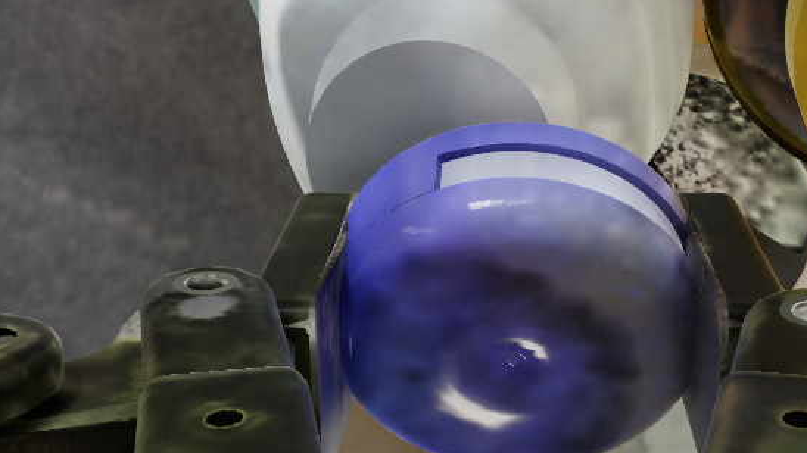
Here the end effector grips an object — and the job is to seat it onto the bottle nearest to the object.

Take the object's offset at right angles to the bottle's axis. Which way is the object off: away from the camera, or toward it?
away
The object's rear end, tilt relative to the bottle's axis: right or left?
right
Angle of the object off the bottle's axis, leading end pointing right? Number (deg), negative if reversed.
-8
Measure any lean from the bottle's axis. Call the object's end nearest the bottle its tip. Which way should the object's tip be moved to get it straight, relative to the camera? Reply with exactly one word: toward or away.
away
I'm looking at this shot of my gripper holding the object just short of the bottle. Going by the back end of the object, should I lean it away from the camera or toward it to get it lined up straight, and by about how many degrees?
Toward the camera, 15°
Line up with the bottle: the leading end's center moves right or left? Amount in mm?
left, 13.1 mm
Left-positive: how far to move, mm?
13.1 mm
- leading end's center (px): [517, 260]
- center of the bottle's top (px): [429, 160]
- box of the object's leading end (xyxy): [341, 119, 694, 381]
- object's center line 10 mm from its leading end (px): [516, 323]
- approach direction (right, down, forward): [0.09, -0.32, 0.94]
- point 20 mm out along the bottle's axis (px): [402, 230]
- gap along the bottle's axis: 11.9 mm
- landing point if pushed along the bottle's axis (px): [525, 216]
